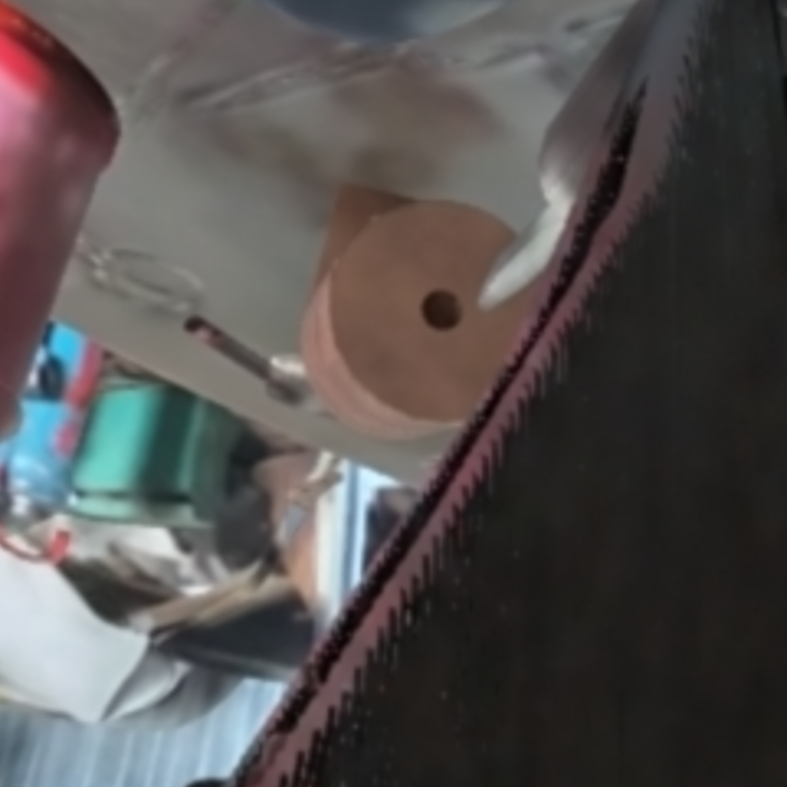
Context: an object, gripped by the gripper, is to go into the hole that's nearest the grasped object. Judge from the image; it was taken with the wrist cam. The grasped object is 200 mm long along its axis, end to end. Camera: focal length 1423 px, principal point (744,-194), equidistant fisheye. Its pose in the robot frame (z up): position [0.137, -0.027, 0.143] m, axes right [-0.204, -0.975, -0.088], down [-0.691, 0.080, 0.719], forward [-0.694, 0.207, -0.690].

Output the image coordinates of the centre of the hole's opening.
(441,310)

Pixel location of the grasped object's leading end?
(484,302)

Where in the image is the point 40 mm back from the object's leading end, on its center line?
(545,239)

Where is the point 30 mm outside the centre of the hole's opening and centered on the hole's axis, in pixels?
(474,284)

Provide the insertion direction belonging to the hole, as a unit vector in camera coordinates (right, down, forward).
[-0.37, 0.46, 0.81]

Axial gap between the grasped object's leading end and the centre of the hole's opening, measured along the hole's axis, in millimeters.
Hard to tell from nearly end-on: about 2 to 29 mm. A look from the side would help.

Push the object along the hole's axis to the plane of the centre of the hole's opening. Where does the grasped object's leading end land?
(462,317)

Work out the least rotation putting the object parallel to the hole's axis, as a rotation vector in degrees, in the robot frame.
[-3, -4, 0]

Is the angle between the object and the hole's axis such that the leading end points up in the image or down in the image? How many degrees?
down, 5°

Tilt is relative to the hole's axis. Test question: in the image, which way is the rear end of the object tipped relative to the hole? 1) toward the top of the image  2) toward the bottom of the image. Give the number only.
1

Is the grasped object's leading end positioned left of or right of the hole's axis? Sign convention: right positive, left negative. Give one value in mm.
3.8

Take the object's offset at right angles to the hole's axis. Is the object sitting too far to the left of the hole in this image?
No

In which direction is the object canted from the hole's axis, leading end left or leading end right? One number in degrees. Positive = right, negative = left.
-1

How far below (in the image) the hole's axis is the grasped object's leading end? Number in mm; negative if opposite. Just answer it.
0.8

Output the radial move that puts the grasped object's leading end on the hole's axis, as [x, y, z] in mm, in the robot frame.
[2.3, 3.2, -0.1]
